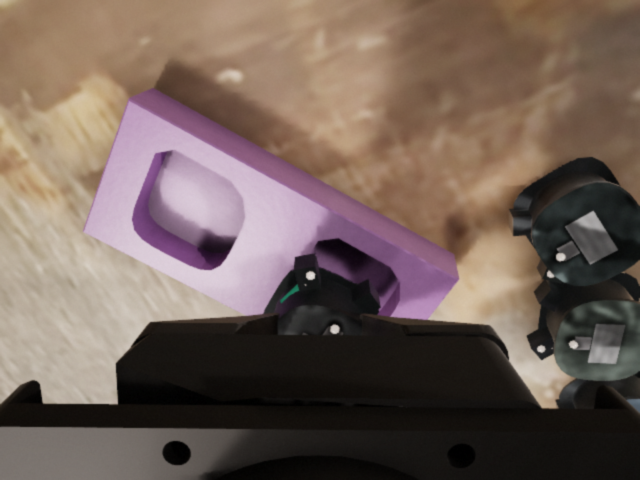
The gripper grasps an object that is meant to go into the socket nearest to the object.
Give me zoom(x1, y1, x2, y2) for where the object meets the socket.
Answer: zoom(230, 160, 470, 400)
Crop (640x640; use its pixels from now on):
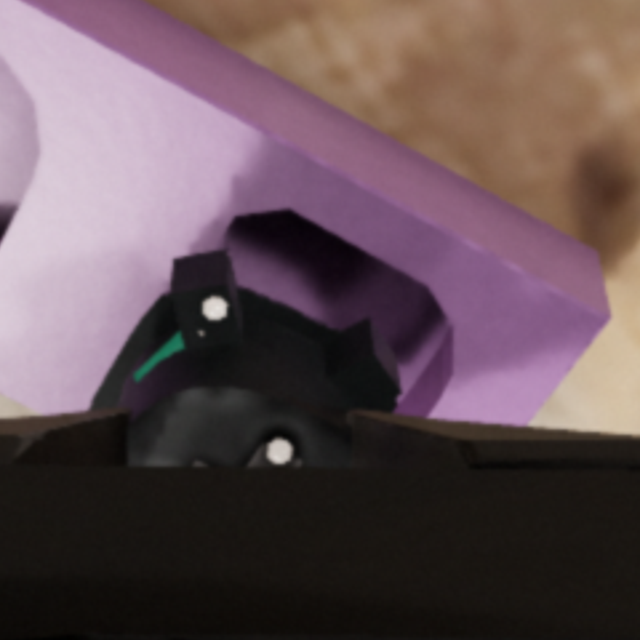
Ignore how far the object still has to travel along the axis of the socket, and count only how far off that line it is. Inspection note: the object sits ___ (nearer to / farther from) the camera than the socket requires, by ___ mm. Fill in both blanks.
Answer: Farther from, 1.5 mm
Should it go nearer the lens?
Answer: Yes
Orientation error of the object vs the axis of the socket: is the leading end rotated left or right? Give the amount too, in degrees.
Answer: Left, 7°
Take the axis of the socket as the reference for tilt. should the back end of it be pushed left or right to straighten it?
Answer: left
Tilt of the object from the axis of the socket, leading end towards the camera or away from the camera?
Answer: Towards
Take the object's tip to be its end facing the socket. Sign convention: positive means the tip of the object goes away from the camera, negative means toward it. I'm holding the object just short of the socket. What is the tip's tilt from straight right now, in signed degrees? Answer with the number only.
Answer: -2
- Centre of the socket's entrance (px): (303, 363)
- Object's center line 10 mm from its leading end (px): (245, 445)
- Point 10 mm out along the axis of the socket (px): (297, 404)
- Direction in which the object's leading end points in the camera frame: [0.00, -0.48, 0.88]
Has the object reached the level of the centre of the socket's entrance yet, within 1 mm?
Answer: No
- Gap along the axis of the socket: 8.7 mm
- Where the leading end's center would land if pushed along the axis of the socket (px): (253, 362)
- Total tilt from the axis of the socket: 8°
